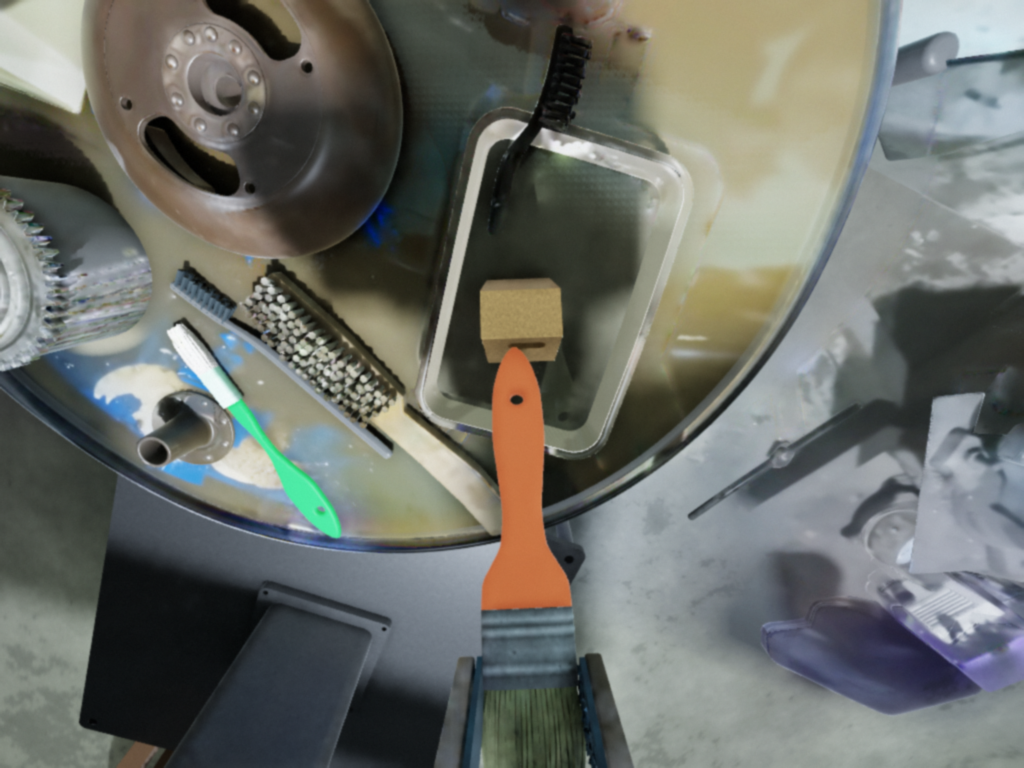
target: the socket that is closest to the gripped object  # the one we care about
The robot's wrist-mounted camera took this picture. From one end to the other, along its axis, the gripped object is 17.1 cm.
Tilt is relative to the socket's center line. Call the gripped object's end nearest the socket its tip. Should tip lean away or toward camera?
toward

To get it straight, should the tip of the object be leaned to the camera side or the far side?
Lean it 11° to the camera side.

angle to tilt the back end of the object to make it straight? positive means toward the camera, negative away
-11°

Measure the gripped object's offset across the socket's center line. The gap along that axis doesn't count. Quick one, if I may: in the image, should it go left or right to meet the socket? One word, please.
right

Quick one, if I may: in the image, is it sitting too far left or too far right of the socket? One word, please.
left

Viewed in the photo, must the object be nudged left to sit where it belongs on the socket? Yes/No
No
